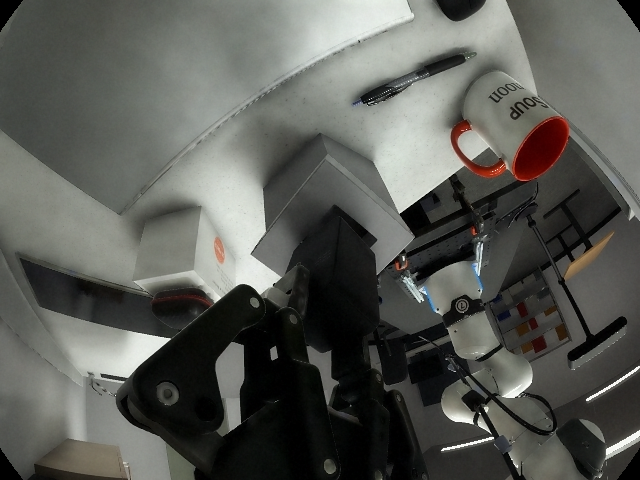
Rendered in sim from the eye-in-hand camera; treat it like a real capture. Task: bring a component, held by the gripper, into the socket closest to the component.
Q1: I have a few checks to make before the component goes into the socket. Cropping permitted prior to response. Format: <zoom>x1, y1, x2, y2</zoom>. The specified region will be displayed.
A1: <zoom>230, 160, 450, 380</zoom>
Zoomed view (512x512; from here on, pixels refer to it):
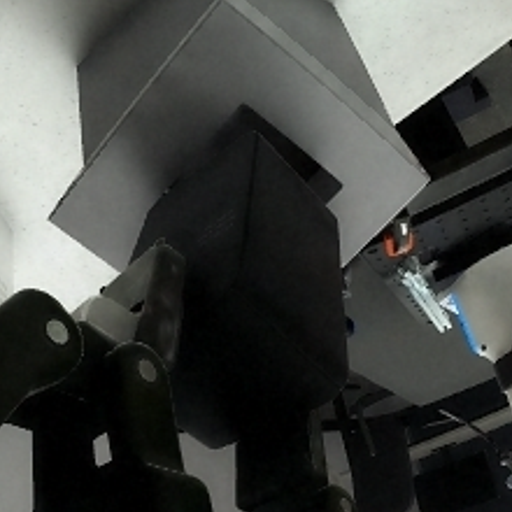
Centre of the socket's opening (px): (243, 200)
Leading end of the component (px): (242, 206)
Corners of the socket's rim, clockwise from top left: (243, 101), (345, 185), (243, 287), (145, 215)
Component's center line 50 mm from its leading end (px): (228, 313)
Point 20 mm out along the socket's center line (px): (243, 227)
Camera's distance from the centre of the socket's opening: 20.3 cm
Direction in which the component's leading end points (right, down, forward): [0.12, -0.52, 0.84]
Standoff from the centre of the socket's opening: 5 mm
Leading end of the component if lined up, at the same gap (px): (243, 206)
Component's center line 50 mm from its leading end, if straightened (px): (240, 289)
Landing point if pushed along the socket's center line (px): (242, 201)
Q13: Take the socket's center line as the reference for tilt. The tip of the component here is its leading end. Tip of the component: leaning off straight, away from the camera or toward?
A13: Toward
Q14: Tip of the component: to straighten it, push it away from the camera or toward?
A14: Away
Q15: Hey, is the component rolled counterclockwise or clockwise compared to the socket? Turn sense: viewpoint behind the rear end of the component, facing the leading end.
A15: Clockwise
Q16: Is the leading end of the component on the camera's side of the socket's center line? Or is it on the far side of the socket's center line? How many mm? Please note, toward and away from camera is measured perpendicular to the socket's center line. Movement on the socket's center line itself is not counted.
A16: 0 mm
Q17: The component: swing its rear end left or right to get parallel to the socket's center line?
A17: Right
